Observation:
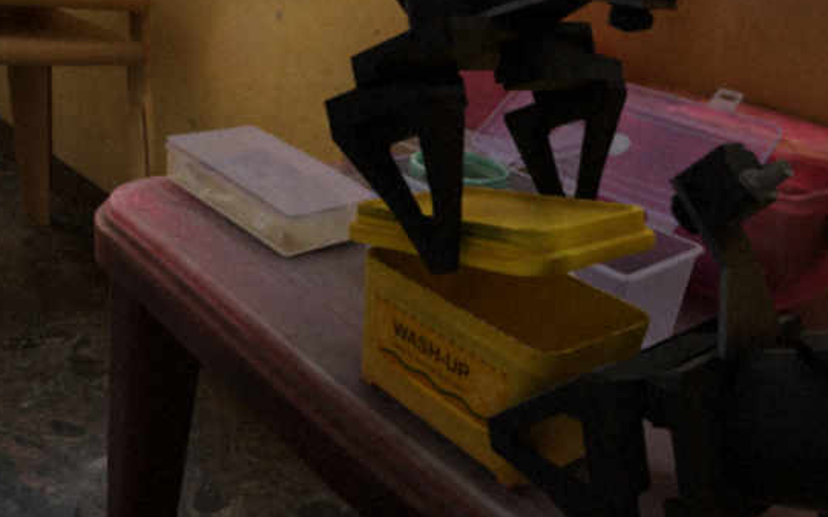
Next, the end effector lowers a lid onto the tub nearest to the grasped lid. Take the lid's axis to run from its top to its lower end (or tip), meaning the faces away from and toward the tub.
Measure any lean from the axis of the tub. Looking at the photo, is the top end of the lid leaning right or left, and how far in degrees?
Left, 11°

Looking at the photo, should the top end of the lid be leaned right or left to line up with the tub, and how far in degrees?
Right, 11°

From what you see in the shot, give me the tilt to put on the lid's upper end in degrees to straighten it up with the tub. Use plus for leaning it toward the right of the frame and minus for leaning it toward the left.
11°

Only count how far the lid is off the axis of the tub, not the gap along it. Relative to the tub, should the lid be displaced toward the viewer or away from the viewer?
Toward the viewer

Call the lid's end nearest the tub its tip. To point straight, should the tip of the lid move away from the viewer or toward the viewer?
away

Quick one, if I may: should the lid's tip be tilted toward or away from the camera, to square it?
Away

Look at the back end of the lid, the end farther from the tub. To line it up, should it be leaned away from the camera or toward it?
Toward it

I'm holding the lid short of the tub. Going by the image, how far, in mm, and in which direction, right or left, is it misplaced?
7.6 mm, left

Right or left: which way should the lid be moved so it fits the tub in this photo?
right
